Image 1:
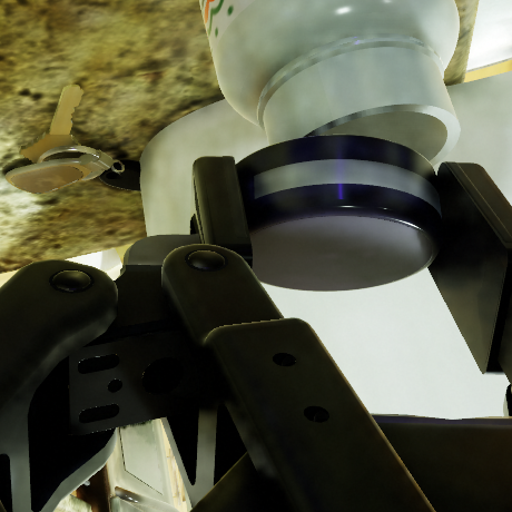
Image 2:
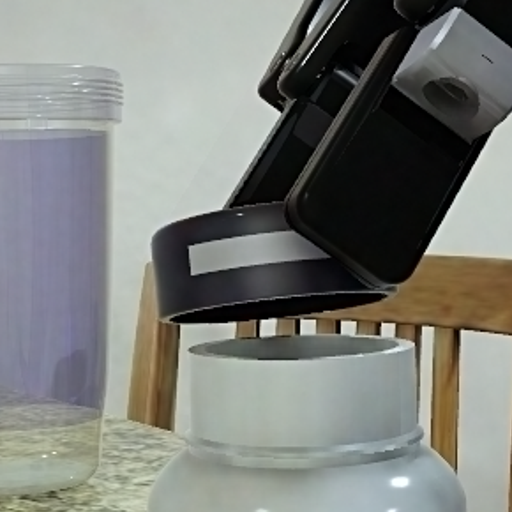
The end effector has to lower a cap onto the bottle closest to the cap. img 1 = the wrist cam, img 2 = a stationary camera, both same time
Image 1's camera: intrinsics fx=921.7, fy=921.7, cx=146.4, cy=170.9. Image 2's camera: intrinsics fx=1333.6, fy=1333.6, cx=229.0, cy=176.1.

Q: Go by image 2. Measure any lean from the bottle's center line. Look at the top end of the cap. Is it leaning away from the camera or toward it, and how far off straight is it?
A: Away from the camera, 10 degrees
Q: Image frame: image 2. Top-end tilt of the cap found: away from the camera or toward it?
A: The top end is tilted 10° away from the camera.
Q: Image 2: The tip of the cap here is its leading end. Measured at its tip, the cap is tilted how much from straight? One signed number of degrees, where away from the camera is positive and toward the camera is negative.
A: -10°
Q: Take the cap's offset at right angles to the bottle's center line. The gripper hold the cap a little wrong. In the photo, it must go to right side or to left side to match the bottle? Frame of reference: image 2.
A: Right side
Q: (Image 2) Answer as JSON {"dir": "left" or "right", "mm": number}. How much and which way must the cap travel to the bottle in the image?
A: {"dir": "right", "mm": 3.4}
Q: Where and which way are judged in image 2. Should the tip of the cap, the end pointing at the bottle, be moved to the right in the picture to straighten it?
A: No
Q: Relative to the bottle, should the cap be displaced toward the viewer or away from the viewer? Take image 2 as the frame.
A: Toward the viewer
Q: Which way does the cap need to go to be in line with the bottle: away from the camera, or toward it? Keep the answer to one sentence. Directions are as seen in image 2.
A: It needs to go toward the camera.
